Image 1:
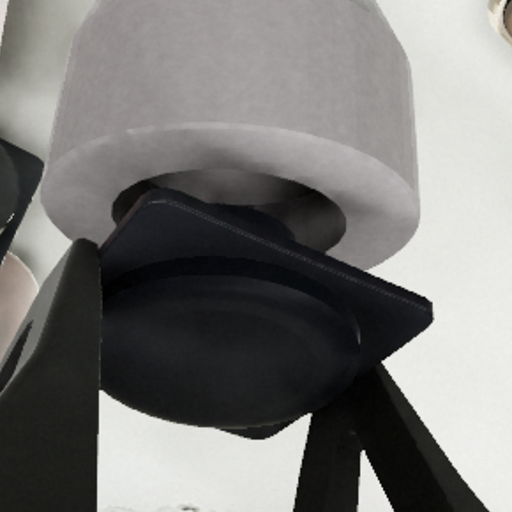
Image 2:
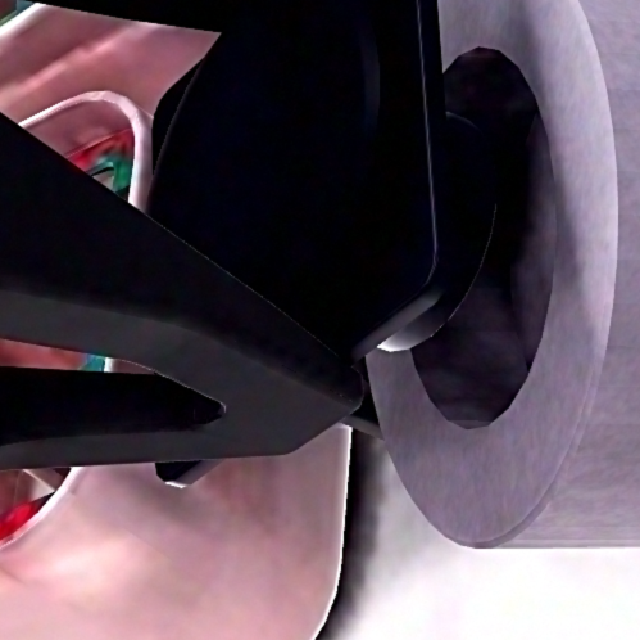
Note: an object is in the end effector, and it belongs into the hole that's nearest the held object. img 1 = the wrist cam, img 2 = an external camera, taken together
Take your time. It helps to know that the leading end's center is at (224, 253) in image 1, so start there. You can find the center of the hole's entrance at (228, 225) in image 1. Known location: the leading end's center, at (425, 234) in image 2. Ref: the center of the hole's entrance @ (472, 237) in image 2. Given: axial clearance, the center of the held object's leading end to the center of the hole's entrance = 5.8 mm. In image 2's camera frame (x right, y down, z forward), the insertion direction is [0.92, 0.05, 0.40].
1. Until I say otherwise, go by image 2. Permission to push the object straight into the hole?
Not yet. Swing the object's tail end 15° toward the bottom of the picture and 10° further from the camera, pivoting on its leading end. Then push it straight in.
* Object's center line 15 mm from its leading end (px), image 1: (220, 320)
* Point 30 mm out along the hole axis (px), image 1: (215, 382)
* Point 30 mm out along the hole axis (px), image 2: (226, 228)
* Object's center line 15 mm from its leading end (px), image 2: (318, 196)
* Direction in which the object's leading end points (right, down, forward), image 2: [0.80, 0.30, 0.52]
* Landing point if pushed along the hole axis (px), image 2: (471, 236)
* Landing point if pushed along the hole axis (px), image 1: (226, 224)
